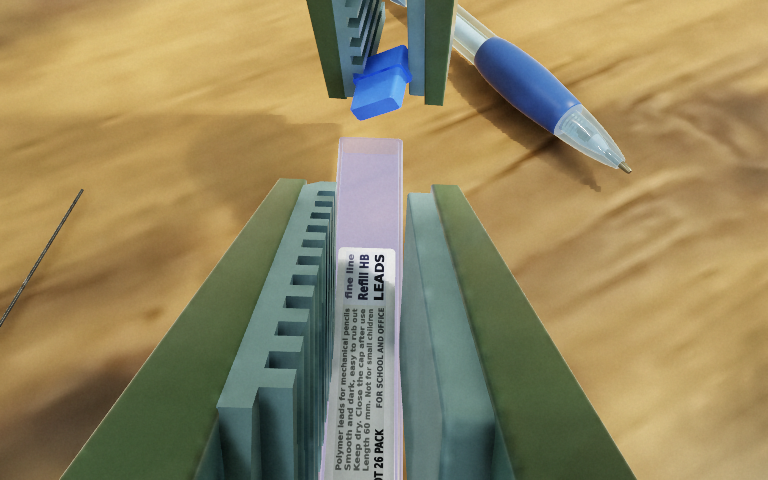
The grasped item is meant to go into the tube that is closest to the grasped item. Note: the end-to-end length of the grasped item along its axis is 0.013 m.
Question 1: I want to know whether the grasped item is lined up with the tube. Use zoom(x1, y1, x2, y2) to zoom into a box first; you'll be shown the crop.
zoom(270, 30, 440, 200)
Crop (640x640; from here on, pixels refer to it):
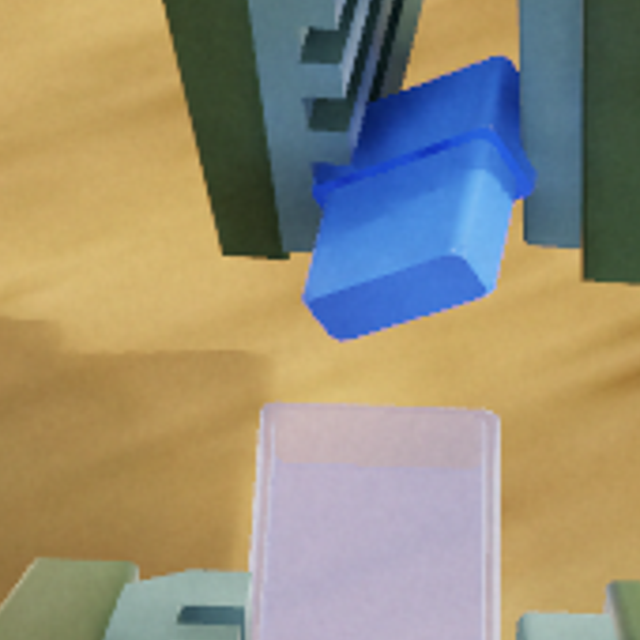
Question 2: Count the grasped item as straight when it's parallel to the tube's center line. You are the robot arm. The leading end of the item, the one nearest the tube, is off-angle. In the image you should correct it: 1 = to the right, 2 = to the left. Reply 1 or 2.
1
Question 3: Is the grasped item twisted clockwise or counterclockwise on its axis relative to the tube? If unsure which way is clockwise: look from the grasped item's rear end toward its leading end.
clockwise
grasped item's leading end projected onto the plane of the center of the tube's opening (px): (392,439)
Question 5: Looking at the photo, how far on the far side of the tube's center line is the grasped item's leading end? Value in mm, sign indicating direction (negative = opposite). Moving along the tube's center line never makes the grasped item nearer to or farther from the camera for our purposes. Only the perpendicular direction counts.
-0.1
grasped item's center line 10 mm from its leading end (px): (429,153)
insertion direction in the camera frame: [-0.01, 0.84, -0.54]
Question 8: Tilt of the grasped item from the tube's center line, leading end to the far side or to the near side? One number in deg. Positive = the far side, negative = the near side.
0
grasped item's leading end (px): (396,298)
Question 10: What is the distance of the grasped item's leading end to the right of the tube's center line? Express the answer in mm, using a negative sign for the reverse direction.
+0.6
